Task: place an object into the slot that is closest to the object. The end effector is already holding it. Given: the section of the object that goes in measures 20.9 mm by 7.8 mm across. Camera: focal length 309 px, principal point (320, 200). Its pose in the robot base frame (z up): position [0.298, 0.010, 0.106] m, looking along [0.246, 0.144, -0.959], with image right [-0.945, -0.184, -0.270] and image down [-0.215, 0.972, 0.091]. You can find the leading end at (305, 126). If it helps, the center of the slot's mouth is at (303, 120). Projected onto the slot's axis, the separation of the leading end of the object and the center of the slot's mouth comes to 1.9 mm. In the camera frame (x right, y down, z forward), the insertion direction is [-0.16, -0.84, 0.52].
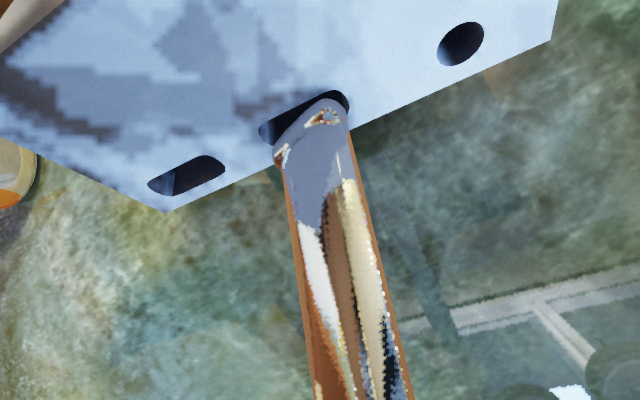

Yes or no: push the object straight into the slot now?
No. Roll the object 22.2° clockwise, as seen from its tail end. Then guide it straight in.
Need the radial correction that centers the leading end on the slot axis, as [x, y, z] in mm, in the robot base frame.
[0.2, 0.2, -0.1]
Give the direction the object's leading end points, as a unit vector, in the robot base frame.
[0.45, -0.70, -0.55]
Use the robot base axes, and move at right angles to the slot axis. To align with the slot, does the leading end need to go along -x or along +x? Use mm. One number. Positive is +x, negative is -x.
+0.2
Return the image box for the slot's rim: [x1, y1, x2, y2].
[258, 89, 349, 147]
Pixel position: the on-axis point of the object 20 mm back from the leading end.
(318, 198)
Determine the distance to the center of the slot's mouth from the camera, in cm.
7.4 cm
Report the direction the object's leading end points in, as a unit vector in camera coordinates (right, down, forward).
[-0.15, -0.83, 0.54]
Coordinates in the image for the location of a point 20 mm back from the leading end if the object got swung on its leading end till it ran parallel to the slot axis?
(318, 198)
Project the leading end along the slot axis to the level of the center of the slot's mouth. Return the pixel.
(304, 120)
